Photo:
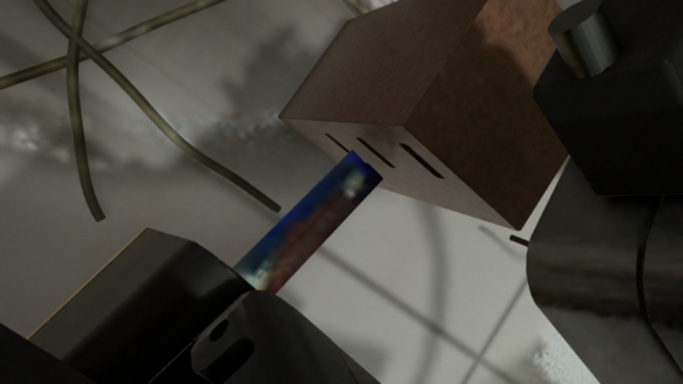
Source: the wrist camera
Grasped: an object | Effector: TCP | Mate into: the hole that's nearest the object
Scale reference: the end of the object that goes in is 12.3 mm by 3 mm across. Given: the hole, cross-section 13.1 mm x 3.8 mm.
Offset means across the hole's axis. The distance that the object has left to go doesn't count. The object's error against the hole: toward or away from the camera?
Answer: Away
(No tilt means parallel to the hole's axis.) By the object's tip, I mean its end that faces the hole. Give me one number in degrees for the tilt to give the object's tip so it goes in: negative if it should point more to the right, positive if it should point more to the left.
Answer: +10°
